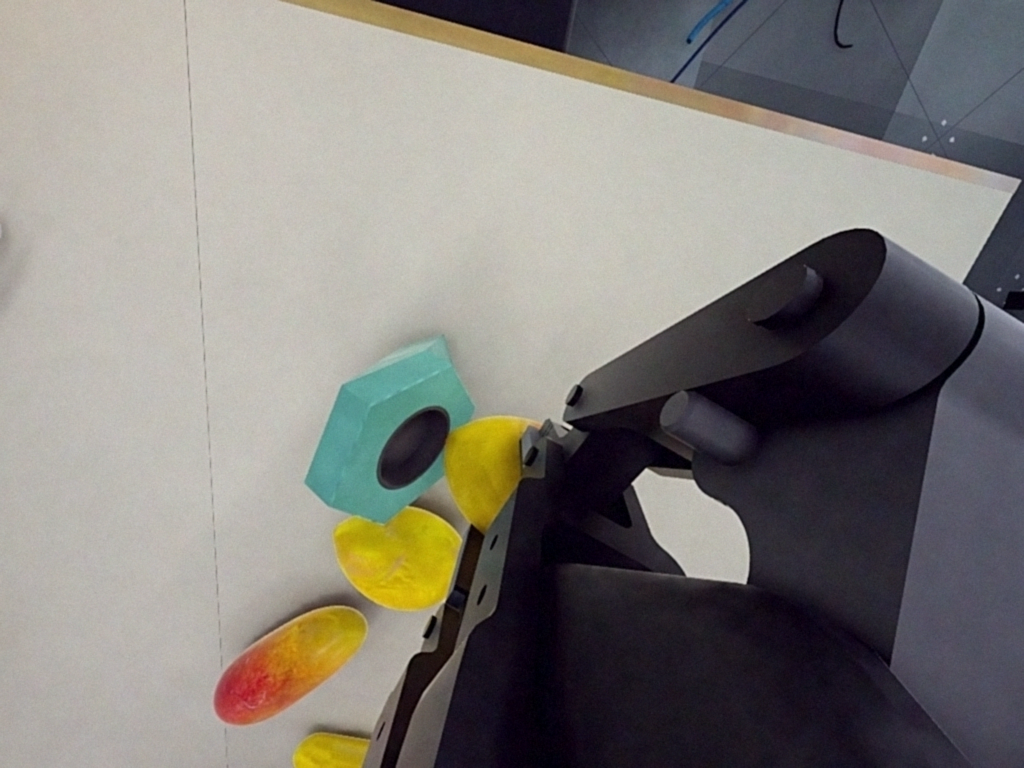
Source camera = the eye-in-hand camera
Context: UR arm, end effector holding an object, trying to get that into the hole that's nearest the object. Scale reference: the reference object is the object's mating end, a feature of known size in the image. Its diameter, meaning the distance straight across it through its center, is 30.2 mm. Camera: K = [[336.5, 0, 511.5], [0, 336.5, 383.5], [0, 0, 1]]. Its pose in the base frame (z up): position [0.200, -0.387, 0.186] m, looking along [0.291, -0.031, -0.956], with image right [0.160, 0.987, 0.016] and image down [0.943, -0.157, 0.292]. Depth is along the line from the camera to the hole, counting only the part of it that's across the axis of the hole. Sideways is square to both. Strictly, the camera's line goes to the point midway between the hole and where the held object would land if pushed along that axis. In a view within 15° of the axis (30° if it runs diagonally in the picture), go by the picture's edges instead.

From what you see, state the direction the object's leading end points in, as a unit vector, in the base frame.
[-0.47, -0.75, -0.46]
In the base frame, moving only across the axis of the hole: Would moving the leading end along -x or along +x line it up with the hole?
+x
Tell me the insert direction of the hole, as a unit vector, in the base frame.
[-0.40, -0.75, -0.53]
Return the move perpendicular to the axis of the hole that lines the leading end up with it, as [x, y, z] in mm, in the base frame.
[1.9, -8.7, 10.8]
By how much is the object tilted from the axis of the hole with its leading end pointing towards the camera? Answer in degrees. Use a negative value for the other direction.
6
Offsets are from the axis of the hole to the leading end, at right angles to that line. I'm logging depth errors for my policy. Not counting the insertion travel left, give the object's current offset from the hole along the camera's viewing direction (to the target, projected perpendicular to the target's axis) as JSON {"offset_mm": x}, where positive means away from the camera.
{"offset_mm": 7.3}
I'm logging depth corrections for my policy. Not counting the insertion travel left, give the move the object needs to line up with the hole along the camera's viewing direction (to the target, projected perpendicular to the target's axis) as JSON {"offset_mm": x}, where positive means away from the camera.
{"offset_mm": -7.3}
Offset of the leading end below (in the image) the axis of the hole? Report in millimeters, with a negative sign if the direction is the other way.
-11.9
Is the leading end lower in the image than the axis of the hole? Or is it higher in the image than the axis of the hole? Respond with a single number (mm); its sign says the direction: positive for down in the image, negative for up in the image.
-11.9
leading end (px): x=449, y=434
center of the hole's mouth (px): x=417, y=447
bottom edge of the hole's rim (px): x=389, y=485
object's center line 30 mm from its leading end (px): x=504, y=472
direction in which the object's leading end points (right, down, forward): [-0.82, -0.46, 0.33]
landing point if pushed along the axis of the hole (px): x=441, y=429
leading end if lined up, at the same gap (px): x=425, y=453
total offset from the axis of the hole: 14.0 mm
